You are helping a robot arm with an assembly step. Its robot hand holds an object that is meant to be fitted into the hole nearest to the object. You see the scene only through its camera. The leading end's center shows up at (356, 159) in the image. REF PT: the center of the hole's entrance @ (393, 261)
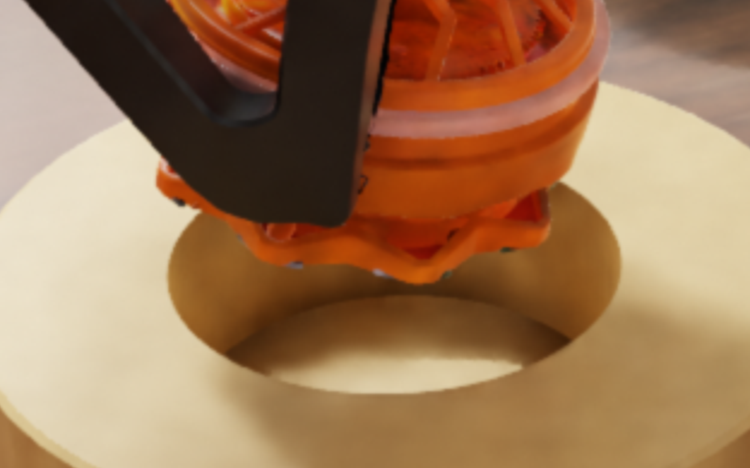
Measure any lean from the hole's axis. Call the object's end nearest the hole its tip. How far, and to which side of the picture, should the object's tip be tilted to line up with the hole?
10° to the right

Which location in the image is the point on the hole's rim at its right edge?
(620, 250)

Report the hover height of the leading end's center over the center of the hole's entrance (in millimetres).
15 mm

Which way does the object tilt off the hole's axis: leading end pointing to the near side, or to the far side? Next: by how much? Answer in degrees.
far side, 3°

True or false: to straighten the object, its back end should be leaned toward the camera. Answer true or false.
false

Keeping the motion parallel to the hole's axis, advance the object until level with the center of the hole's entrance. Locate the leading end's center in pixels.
(361, 265)

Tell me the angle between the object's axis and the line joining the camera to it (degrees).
57°

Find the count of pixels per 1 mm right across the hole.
8.4

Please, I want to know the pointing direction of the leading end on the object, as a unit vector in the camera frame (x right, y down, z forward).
[-0.11, 0.83, 0.54]

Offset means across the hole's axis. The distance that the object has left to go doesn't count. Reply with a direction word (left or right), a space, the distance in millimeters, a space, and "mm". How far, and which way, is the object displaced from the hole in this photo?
left 4 mm

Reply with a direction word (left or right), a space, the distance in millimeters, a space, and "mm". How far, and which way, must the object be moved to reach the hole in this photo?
right 4 mm

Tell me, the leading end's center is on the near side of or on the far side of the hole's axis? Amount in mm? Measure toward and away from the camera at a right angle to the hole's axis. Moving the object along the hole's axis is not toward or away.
near side, 1 mm

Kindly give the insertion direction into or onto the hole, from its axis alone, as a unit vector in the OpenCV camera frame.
[0.06, 0.86, 0.50]
